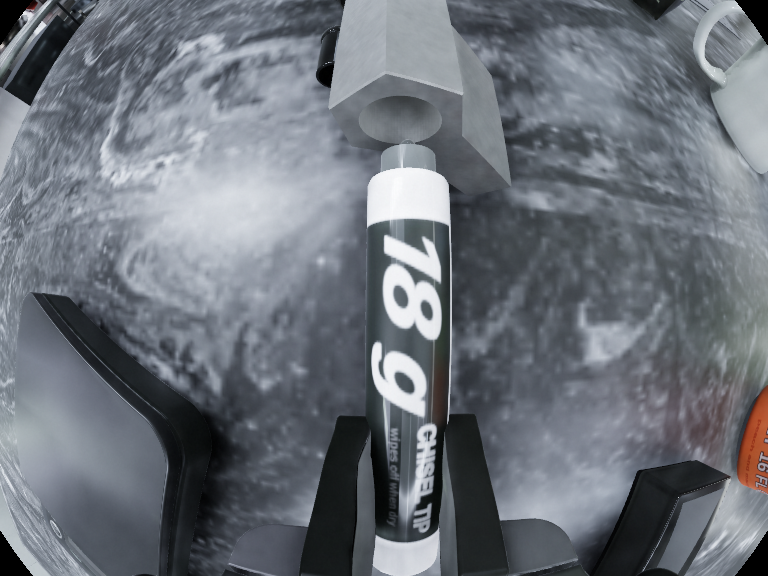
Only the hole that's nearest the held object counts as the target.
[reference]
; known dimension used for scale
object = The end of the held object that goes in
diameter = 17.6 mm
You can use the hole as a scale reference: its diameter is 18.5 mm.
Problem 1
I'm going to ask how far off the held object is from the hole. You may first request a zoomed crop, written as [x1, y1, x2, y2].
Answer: [260, 70, 650, 460]
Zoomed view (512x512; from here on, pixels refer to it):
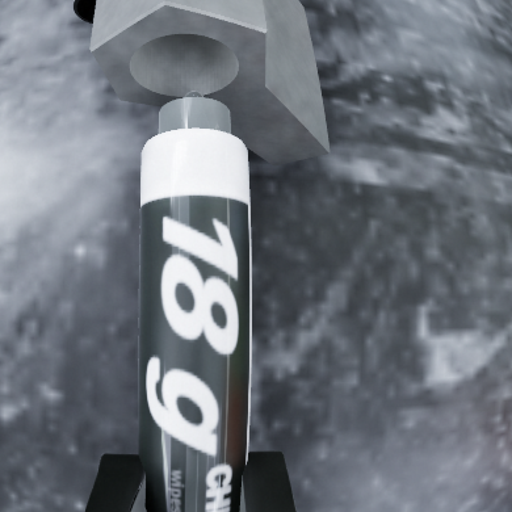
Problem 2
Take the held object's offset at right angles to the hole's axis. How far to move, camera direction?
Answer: 3.9 mm toward the camera.
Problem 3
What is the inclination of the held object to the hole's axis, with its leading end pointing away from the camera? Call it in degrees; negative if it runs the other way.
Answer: -3
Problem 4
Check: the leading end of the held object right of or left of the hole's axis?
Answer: Right
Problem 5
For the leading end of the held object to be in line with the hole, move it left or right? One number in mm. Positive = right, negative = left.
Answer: -1.6
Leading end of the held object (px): (193, 92)
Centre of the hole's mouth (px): (184, 68)
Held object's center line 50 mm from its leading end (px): (194, 387)
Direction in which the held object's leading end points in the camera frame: [0.01, -1.00, 0.06]
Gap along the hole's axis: 2.6 mm
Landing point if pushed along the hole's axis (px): (193, 80)
